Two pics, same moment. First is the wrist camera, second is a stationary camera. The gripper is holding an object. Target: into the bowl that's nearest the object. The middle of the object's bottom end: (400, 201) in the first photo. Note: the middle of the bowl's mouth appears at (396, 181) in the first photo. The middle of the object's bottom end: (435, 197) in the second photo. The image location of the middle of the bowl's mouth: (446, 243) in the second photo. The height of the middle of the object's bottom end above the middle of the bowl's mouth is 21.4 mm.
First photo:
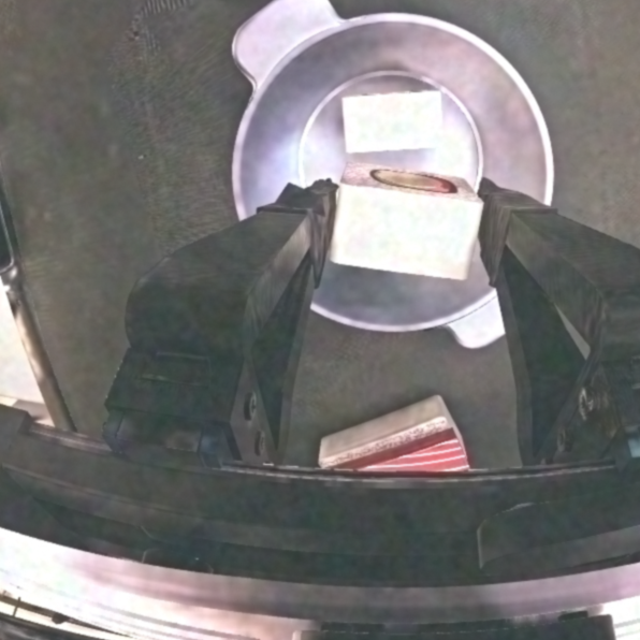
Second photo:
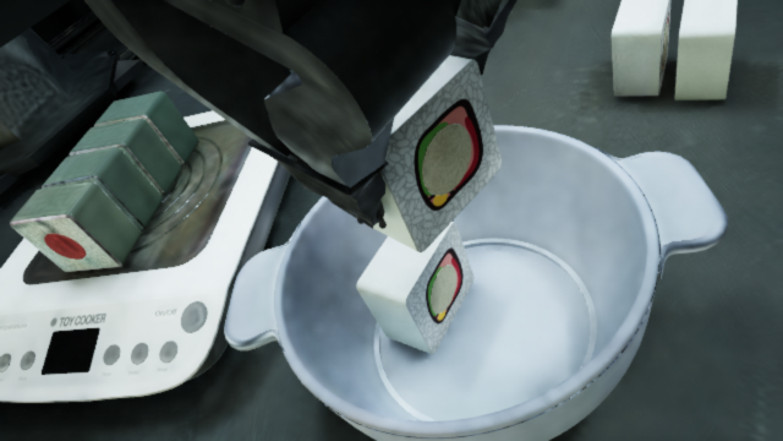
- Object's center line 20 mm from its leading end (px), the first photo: (404, 217)
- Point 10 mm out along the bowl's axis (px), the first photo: (398, 187)
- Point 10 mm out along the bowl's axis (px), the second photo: (438, 222)
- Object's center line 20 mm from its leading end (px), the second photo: (416, 144)
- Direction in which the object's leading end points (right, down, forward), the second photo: [0.31, 0.66, 0.68]
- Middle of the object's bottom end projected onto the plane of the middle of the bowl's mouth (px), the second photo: (452, 245)
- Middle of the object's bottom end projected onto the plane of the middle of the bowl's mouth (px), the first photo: (397, 187)
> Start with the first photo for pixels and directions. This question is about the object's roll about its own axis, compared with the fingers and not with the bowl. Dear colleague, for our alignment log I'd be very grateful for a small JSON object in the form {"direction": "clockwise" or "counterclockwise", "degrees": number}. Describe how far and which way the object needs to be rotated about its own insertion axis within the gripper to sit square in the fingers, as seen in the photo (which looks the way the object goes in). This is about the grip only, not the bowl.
{"direction": "counterclockwise", "degrees": 7}
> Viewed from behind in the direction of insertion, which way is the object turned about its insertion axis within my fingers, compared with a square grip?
Clockwise
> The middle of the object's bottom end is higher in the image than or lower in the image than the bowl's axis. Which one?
Lower
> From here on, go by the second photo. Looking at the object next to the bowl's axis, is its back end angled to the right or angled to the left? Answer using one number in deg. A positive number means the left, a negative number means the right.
0
